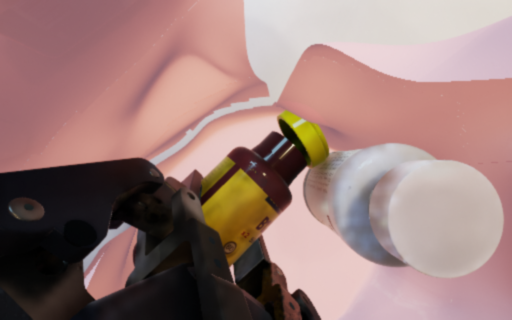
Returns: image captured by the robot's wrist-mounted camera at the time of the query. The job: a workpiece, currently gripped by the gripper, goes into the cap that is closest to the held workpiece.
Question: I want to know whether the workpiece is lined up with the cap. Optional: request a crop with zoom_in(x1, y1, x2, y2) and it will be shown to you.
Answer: zoom_in(130, 60, 340, 270)
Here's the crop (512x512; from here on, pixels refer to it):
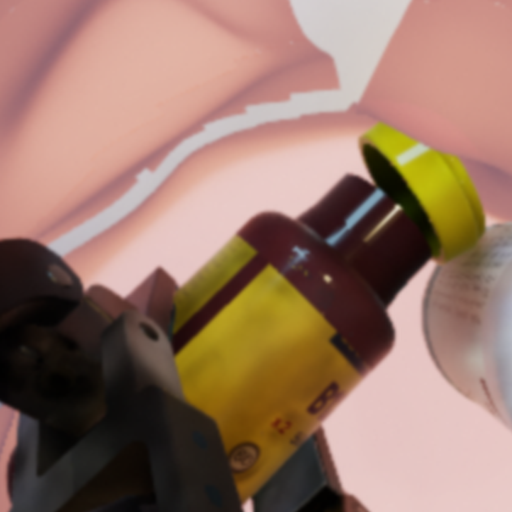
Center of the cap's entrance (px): (399, 201)
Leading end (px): (386, 217)
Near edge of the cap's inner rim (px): (412, 192)
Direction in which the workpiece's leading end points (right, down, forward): [0.71, -0.70, 0.13]
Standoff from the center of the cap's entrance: 5.3 mm
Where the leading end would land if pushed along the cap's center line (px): (403, 206)

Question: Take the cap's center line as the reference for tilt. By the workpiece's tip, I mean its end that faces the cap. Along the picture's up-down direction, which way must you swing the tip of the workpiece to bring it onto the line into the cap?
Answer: Downward

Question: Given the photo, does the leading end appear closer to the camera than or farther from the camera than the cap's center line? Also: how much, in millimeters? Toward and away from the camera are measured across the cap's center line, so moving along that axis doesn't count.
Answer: Unclear from this view: somewhere between 5.0 mm closer and 8.0 mm farther. A closer look or another angle would help.

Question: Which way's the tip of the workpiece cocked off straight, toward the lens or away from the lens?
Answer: Away

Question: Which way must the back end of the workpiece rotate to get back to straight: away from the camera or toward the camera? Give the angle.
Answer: Away from the camera, 6°
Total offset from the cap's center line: 1.7 mm
